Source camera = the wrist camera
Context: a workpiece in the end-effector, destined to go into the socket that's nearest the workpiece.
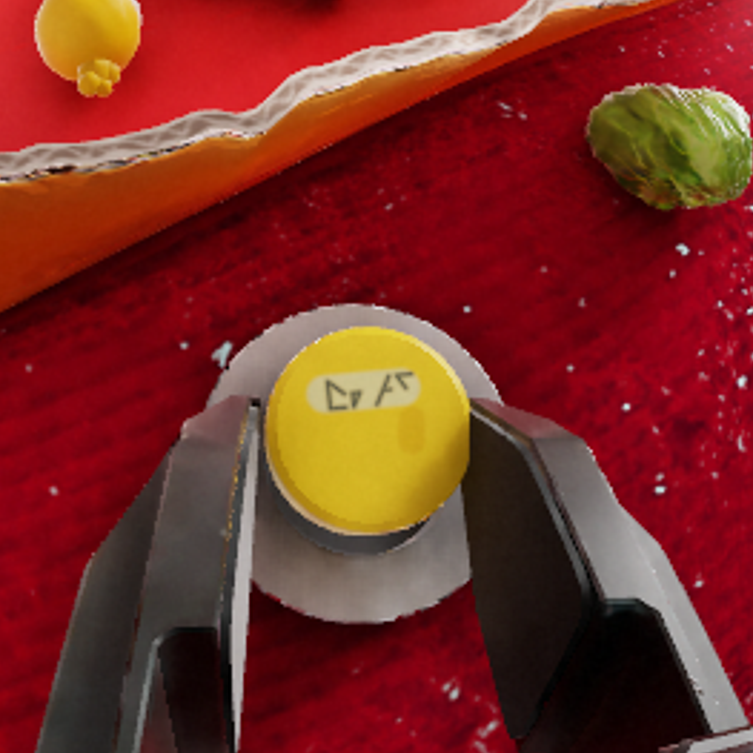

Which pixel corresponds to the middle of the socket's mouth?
[362, 457]
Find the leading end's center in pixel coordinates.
[362, 437]
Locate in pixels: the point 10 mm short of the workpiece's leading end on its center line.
[370, 428]
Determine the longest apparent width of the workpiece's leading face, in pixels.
193 px
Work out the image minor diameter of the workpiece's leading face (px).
189 px
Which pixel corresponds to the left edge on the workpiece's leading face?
[264, 437]
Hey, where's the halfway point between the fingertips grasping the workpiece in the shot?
[365, 410]
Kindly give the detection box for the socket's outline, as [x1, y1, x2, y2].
[264, 363, 457, 555]
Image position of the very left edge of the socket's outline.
[263, 456]
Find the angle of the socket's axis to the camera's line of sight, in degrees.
14.0°
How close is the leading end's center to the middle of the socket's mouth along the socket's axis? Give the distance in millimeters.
Hard to tell from nearly end-on: probably 0 to 7 mm. A side view would settle it.
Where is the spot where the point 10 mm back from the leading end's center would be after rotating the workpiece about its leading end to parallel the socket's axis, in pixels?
[374, 424]
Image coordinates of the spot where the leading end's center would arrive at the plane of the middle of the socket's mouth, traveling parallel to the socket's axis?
[359, 441]
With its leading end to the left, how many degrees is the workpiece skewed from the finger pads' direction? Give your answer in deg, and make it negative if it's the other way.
0.9
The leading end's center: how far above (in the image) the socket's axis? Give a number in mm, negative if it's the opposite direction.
3
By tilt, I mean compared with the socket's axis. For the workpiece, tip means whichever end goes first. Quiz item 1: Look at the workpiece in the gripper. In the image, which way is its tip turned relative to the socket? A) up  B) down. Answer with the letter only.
A
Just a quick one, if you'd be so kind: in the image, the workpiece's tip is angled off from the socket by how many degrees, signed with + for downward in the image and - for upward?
-3.6°
